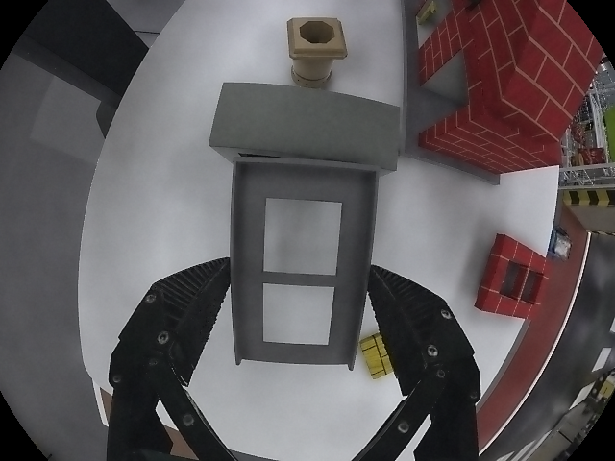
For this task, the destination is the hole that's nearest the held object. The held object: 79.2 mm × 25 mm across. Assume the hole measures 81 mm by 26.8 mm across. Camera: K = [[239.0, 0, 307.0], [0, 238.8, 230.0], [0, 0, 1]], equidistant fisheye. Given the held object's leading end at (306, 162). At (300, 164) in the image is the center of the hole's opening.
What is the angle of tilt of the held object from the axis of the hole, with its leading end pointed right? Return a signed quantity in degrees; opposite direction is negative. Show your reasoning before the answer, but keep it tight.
Leading end at (306, 162)
50 mm back along its center line: (301, 248)
If it were straight, that would be at (295, 249)
The difference has a component of 6.0 px right
At about 1.73 px/mm, that's 6.0 / 1.73 = 3.5 mm
Its rear end leans asin(3.5 / 50) = 4° that way, so its leading end points left
Answer: -4
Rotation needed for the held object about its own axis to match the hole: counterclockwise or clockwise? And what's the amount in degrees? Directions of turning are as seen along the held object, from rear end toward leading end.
clockwise, 1°
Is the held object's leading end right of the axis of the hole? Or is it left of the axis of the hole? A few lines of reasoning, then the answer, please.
Leading end at (306, 162), hole at (300, 164)
Gap along the axis ≈ 3.8 mm
Pushed straight in, it lands at (307, 156)
Its miss has a component of 5.3 px right
Scale that way ≈ 1.61 px/mm
Offset = 5.3 / 1.61 = 3.3 mm
Answer: right
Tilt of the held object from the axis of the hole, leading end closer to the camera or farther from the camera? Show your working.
If it were straight, the held object would be seen about 78° from end-on
It's seen about 82° from end-on
Its rear end leans 82 - 78 = 4° farther from the camera, so its leading end points closer to the camera
Answer: closer
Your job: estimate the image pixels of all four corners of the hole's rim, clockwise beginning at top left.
(237, 152), (364, 169), (354, 176), (246, 161)
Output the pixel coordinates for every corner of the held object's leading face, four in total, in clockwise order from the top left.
(232, 156), (380, 166), (367, 170), (243, 162)
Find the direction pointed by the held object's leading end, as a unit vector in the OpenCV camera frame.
[0.06, -0.99, -0.14]
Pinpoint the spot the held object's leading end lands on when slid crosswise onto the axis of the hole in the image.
(300, 169)
